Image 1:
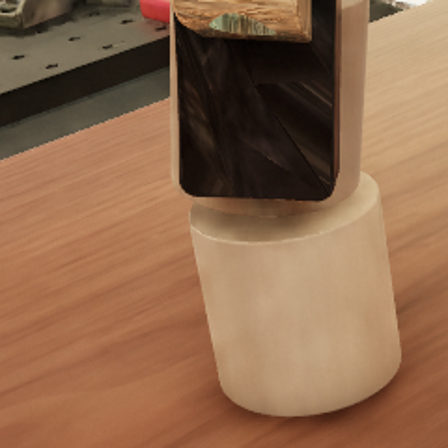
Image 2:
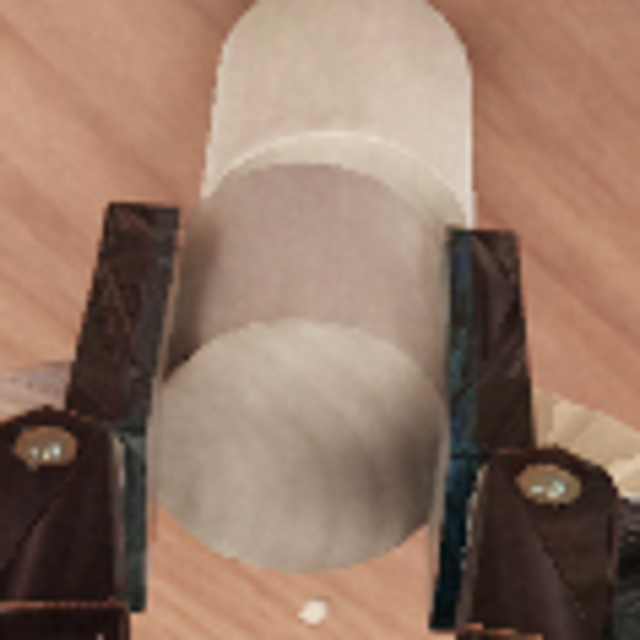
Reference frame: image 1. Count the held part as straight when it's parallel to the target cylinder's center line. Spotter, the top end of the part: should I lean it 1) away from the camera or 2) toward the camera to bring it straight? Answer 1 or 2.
1
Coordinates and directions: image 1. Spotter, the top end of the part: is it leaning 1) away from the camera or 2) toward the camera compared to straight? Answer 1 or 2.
2
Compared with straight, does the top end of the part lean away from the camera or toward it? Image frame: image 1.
toward
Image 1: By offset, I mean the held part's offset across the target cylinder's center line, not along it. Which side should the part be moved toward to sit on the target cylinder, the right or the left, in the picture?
right
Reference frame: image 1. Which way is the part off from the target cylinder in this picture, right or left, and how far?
Left, 2.0 mm
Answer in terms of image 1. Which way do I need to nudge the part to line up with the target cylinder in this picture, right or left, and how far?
Right, 2.0 mm
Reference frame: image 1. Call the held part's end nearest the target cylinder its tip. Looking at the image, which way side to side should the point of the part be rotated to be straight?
Right
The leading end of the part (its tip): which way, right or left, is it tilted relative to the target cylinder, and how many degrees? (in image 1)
Left, 9°
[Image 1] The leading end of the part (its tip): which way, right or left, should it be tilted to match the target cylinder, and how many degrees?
Right, 9°
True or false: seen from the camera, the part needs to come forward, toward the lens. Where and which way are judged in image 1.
True
